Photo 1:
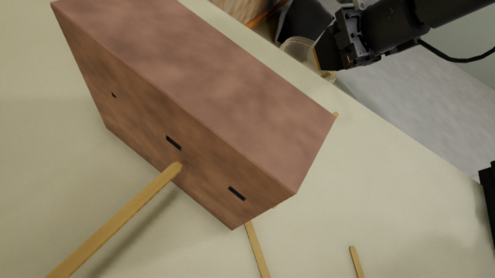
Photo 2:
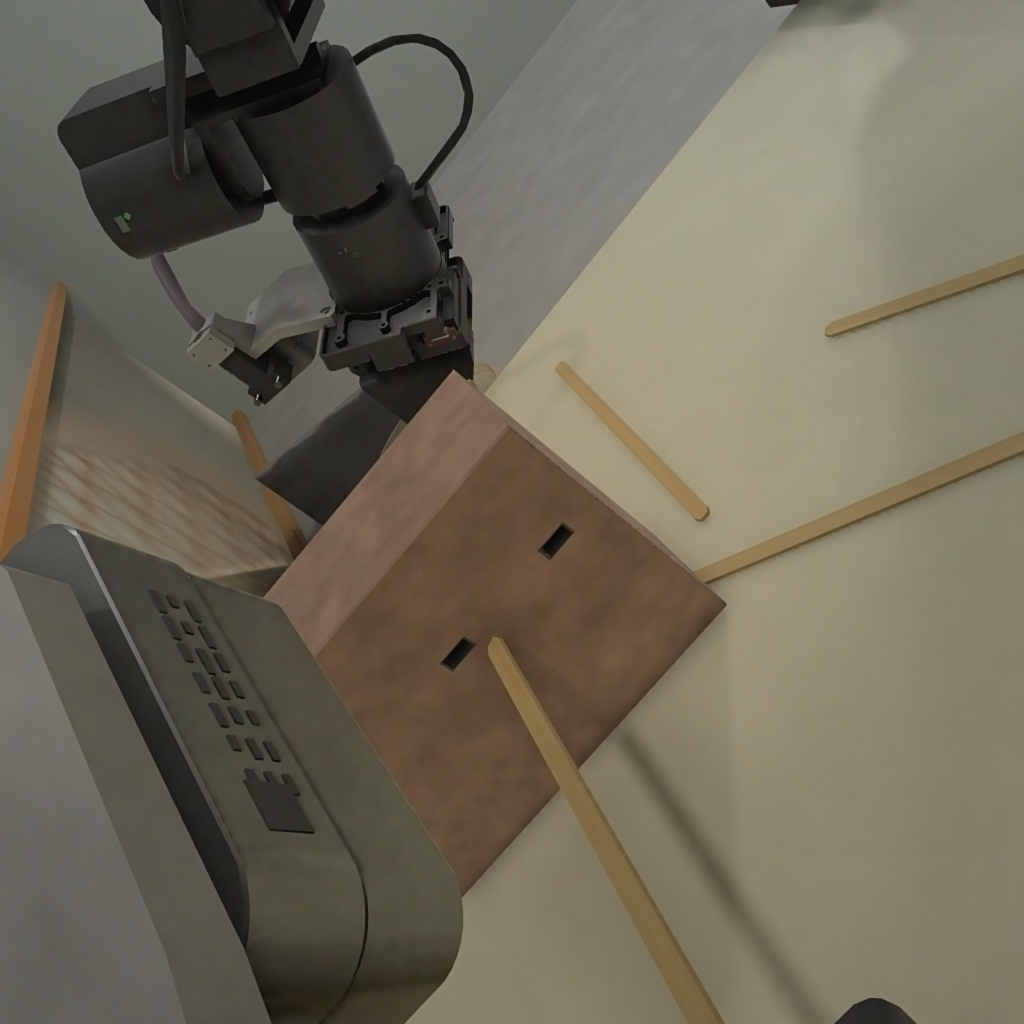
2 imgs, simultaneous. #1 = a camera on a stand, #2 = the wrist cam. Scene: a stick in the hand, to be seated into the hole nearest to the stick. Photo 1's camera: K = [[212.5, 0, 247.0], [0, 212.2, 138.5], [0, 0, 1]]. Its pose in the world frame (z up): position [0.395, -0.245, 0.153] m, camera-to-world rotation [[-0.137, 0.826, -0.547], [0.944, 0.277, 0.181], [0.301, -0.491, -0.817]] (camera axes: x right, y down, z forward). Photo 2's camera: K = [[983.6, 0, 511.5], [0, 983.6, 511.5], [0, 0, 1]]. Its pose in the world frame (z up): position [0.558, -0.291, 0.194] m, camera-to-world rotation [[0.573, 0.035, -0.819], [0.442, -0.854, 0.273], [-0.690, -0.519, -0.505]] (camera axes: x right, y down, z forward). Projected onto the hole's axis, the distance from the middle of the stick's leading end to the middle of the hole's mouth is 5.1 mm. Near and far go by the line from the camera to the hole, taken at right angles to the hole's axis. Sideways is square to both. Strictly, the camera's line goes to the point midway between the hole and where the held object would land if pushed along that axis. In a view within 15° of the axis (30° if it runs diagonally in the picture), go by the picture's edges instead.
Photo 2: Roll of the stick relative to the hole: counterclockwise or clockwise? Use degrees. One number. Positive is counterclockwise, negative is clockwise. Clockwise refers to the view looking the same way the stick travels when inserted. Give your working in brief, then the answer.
Across its leading end, its midline runs from x=488, y=650 to x=496, y=634
Matched to the hole, that would run from x=486, y=649 to x=498, y=635
So it's rolled about 17° counterclockwise
Answer: 17

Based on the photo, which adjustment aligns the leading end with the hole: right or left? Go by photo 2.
left

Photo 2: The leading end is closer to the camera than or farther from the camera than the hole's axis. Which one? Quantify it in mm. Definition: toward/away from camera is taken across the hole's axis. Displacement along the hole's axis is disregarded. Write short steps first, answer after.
Photo 2: leading end at x=492, y=642, hole at x=458, y=654
Photo 1: leading end at x=180, y=163, hole at x=173, y=143
Let g be the gap along the axis, d the offset away from photo 2's camera, and s the offset to the right in photo 2
s ≈ 9.0 mm
In photo 2 it looks 1.5 mm out along the axis: 0.59 g + 0.81 d - 0.02 s = 1.5
In photo 1 it looks 4.4 mm out along the axis: 0.94 g + 0.35 d + 0.02 s = 4.4
Solving: g = 5.1 mm, d = -1.6 mm
Answer: closer, 1.6 mm

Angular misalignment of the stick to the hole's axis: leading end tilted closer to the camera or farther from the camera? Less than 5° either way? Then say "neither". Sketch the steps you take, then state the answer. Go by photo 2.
If it were straight, the stick would be seen about 37° from end-on
It's seen about 39° from end-on
Its tail end leans 39 - 37 = 2° farther from the camera, so its leading end points closer to the camera
Answer: neither

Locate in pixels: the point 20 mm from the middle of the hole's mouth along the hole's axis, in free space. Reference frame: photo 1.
x=138, y=173

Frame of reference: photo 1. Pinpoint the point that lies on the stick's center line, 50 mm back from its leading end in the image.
x=70, y=265

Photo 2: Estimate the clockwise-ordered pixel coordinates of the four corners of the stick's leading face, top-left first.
x=494, y=633, x=498, y=634, x=490, y=650, x=486, y=649

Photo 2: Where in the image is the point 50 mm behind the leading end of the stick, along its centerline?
x=566, y=774

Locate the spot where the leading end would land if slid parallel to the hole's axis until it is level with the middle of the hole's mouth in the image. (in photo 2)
x=486, y=631

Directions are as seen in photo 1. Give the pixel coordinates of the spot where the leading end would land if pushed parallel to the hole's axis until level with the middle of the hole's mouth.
x=187, y=156

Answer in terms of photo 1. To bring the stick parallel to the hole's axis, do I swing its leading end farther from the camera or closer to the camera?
farther

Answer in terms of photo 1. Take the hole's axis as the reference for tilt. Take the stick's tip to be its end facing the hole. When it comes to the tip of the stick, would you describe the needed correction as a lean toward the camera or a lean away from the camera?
Away
